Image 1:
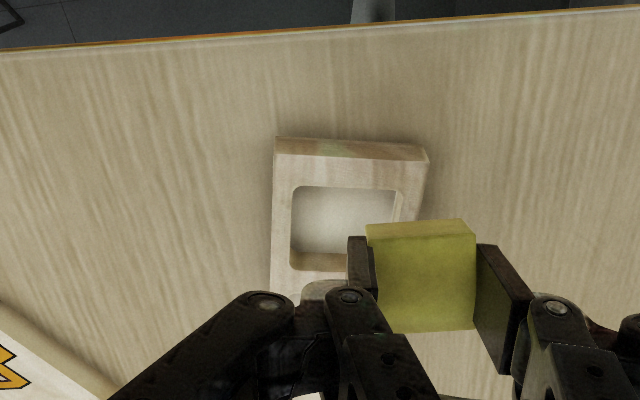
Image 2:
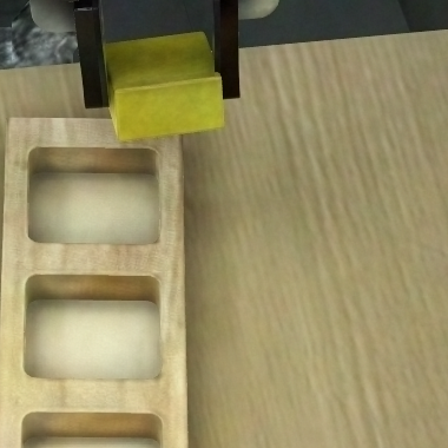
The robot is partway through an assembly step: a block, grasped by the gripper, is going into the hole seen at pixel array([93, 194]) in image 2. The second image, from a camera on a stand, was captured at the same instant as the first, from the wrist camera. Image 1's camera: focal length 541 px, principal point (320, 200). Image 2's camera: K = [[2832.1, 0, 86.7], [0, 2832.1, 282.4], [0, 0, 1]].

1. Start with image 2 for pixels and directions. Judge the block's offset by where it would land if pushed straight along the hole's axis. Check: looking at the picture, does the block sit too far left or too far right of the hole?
Too far right
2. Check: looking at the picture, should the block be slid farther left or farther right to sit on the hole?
Farther left
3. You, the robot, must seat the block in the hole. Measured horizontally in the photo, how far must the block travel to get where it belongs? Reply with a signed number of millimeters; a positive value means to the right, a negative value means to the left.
-20 mm
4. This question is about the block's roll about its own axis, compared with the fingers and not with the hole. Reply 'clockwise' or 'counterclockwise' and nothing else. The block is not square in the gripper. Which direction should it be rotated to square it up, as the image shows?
clockwise
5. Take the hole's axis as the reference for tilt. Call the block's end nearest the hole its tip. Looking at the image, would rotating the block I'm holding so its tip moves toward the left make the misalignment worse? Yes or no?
No
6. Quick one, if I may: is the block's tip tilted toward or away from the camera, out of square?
Toward
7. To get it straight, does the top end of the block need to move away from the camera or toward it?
Toward
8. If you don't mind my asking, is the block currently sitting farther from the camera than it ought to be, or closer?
farther
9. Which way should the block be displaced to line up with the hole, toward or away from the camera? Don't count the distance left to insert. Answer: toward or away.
toward
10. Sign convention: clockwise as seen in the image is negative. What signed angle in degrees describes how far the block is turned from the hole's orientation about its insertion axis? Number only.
9
